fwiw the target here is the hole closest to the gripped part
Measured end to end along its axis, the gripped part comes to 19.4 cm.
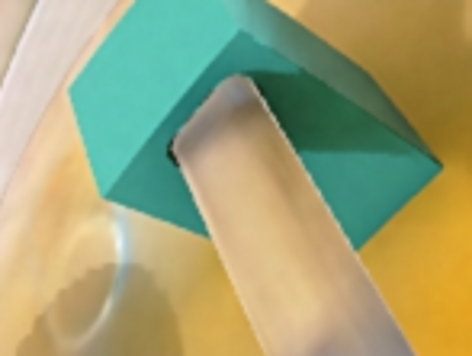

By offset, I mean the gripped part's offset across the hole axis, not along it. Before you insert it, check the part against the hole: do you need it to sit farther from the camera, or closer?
Farther

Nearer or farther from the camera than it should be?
nearer
